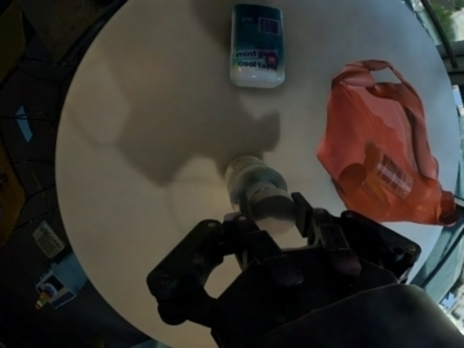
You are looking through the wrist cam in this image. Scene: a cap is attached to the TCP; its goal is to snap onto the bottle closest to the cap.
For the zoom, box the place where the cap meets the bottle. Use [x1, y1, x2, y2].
[220, 180, 320, 280]
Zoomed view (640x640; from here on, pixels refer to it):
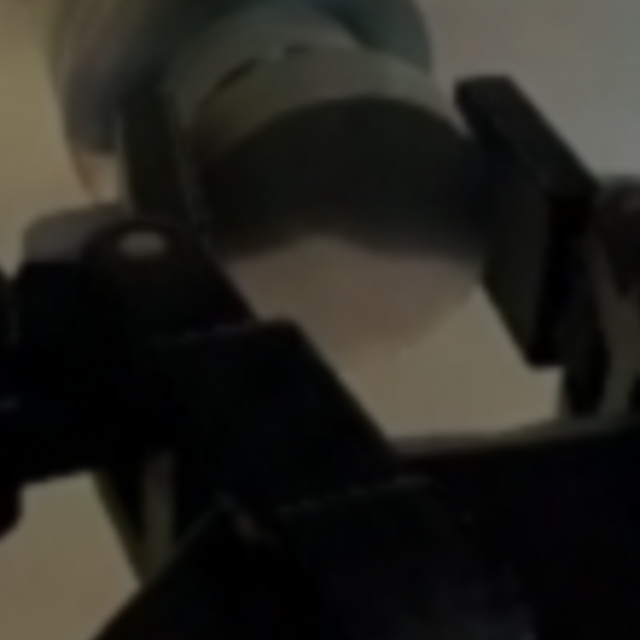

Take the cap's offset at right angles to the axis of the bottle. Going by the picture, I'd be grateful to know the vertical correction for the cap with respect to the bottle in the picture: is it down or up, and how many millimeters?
Up, 1 mm

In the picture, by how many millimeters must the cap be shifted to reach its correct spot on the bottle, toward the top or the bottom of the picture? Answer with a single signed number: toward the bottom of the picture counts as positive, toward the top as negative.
-1 mm

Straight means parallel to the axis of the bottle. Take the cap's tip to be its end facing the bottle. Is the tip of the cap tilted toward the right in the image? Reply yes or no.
yes

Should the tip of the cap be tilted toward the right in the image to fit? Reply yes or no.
no

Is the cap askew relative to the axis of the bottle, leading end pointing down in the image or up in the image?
up

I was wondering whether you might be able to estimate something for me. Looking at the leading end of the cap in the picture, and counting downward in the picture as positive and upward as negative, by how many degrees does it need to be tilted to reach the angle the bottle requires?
+7°
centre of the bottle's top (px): [298, 158]
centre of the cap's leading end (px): [321, 189]
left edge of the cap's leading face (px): [165, 192]
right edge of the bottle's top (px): [410, 150]
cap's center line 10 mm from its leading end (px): [337, 232]
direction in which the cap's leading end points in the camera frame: [-0.03, -0.35, 0.94]
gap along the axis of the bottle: 7 mm
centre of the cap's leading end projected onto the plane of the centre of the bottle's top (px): [305, 168]
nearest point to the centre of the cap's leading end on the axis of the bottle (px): [313, 180]
